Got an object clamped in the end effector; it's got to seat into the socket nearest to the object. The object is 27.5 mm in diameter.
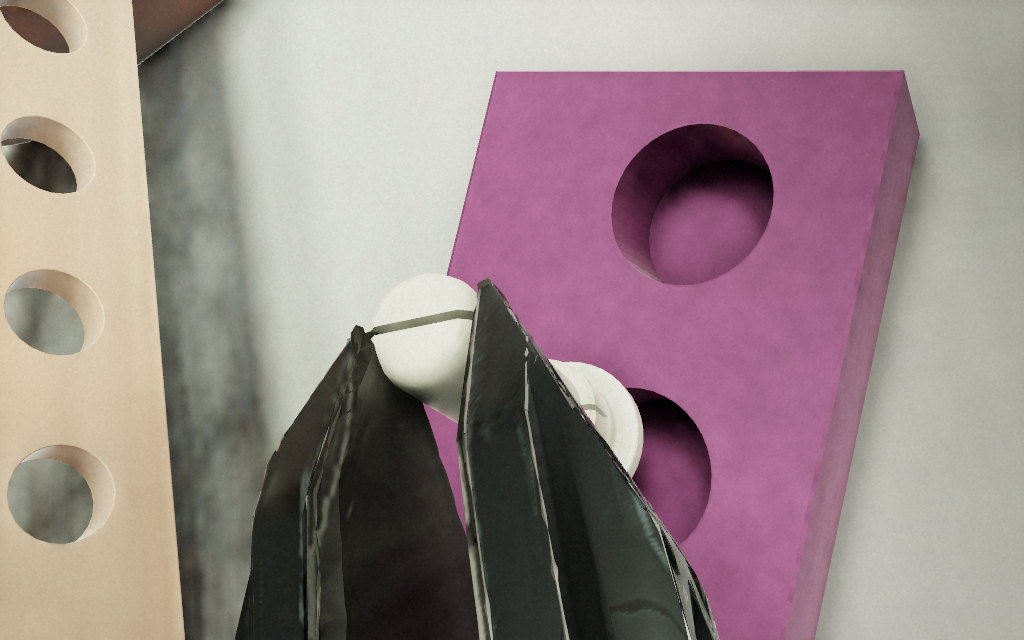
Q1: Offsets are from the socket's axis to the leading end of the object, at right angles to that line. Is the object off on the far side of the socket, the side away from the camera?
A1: Yes

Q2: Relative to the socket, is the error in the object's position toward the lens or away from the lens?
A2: Away from the lens

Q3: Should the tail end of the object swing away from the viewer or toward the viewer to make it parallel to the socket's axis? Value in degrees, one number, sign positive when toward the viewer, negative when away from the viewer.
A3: -6

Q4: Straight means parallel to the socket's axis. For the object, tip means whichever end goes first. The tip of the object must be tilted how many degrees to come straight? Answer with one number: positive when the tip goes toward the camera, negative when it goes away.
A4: +6°

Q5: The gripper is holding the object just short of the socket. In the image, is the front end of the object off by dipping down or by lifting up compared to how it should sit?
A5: down

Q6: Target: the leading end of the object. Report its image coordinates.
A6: x=571, y=442

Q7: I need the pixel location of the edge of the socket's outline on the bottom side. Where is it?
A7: x=623, y=560

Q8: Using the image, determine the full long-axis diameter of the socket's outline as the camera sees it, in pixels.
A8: 173

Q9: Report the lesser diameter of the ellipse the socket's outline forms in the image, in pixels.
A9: 158

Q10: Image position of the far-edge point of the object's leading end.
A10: x=504, y=435

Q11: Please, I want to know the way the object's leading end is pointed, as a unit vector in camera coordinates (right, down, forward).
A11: [0.39, 0.38, 0.84]

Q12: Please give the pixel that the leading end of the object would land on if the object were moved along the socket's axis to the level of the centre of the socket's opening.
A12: x=584, y=443

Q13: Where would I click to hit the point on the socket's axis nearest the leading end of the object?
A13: x=615, y=472
